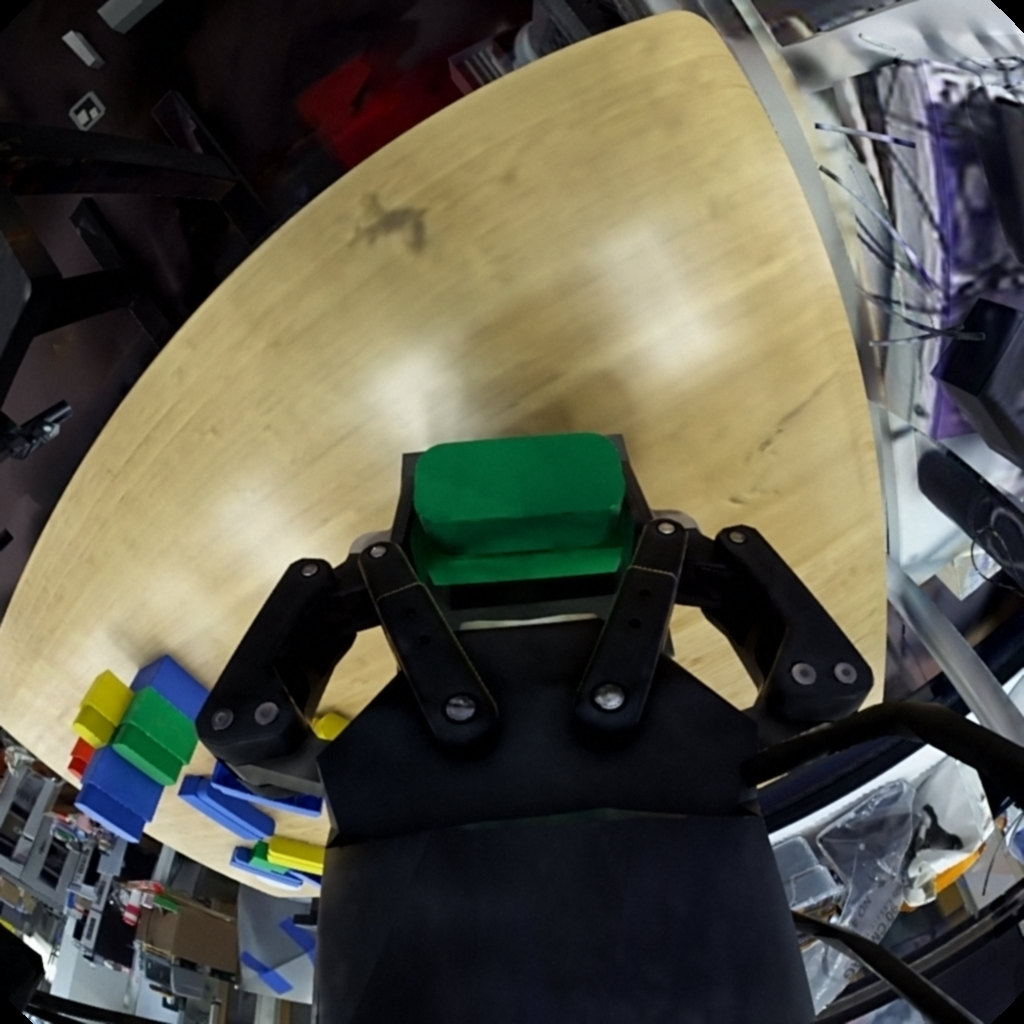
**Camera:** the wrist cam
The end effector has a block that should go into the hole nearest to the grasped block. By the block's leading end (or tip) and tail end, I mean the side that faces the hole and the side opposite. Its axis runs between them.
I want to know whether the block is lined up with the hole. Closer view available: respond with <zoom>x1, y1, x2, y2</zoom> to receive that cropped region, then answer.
<zoom>380, 420, 700, 740</zoom>
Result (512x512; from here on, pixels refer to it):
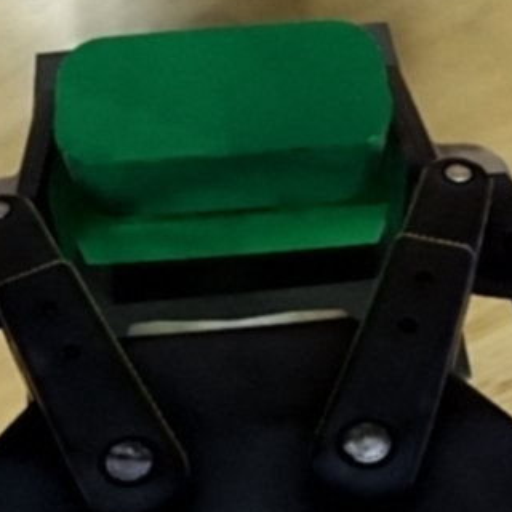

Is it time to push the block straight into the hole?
No. Move the block 2.9 mm right. Then slide it straight in.
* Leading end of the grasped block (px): (228, 190)
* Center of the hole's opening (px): (241, 220)
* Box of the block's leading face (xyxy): [86, 120, 379, 265]
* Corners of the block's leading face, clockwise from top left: (88, 141), (358, 120), (379, 242), (86, 265)
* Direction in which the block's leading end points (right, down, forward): [0.05, 0.51, 0.86]
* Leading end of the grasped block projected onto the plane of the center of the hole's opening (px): (229, 216)
